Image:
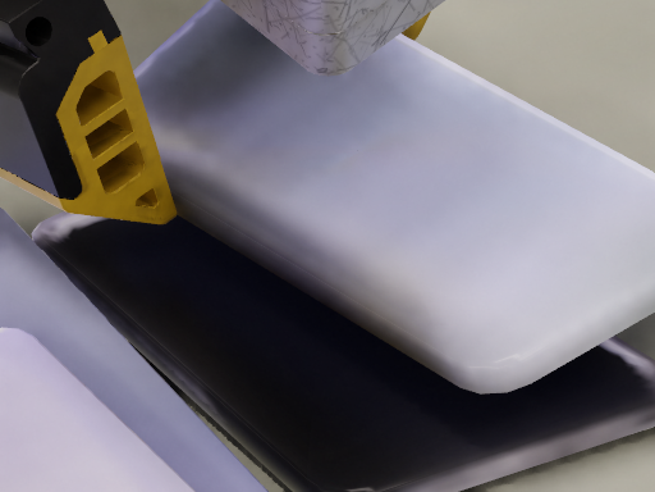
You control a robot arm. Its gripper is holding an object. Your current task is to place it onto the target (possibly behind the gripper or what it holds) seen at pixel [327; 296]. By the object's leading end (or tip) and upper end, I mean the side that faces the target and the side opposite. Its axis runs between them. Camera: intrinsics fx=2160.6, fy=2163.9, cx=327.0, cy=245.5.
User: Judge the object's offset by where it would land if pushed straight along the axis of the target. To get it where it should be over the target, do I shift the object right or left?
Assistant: left
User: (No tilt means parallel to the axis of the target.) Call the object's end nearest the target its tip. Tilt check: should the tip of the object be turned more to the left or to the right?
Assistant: left
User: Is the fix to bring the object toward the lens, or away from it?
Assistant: Toward the lens, 13.7 mm.
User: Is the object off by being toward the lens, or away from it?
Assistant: Away from the lens, 13.7 mm.
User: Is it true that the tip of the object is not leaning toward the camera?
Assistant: Yes
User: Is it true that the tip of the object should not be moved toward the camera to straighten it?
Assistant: No
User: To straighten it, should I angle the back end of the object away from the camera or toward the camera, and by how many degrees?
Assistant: Away from the camera, 4 degrees
